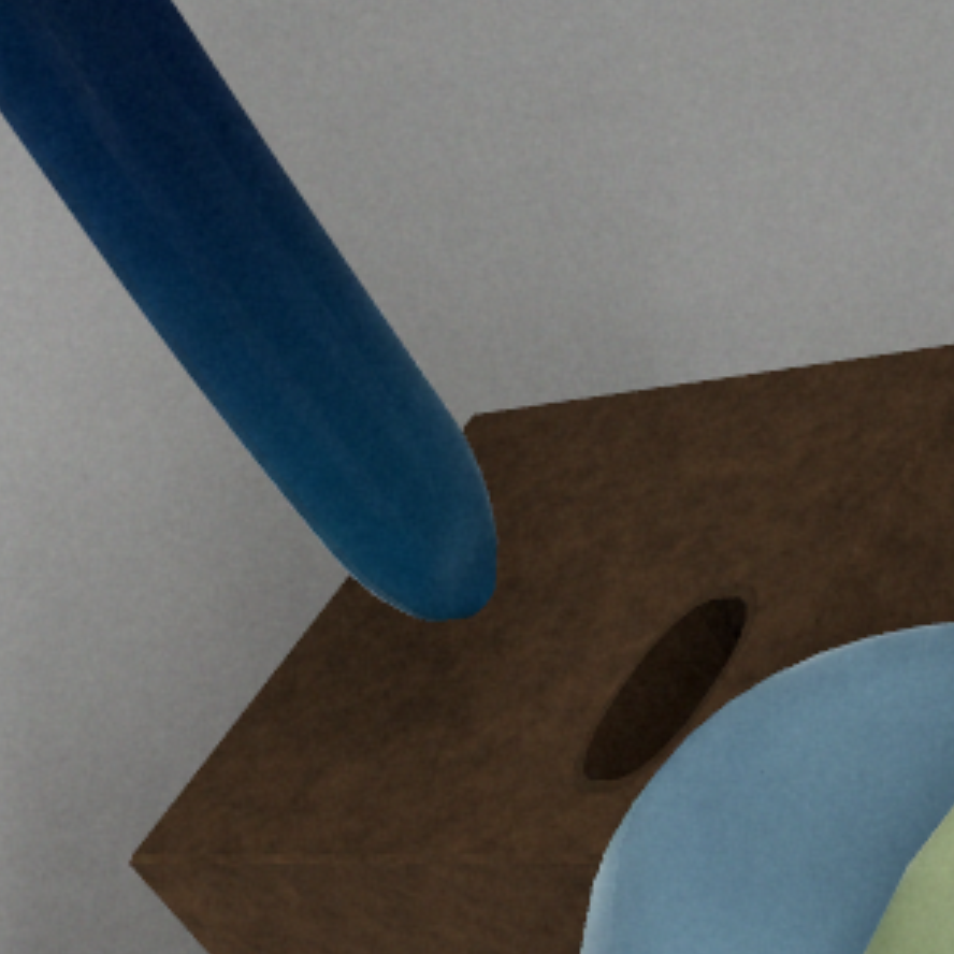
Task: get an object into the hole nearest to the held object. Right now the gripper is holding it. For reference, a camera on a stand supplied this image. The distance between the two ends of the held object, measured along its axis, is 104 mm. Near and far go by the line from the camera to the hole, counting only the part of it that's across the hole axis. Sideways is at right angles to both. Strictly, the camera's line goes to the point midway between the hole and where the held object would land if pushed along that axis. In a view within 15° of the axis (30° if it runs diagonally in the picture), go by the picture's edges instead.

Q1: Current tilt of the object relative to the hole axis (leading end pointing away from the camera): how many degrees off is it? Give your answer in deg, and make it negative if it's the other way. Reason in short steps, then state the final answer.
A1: Leading end at [476, 601]
30 mm back along its center line: [148, 136]
If it were straight, that would be at [152, 133]
The difference has a component of 0.0 px closer to the camera
At about 5.6 px/mm, that's 0.0 / 5.6 = 0.0 mm
Its tail end leans asin(0.0 / 30) = 0° that way
So: 0
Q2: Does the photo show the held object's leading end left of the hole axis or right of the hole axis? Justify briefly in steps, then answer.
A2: Leading end at [476, 601], hole at [666, 686]
Gap along the axis ≈ 11.1 mm
Pushed straight in, it lands at [575, 743]
Its miss has a component of 107.0 px left
Scale that way ≈ 16.62 px/mm
Offset = 107.0 / 16.62 = 6.4 mm
So: Left
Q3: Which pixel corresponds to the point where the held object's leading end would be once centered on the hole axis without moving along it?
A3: [571, 541]
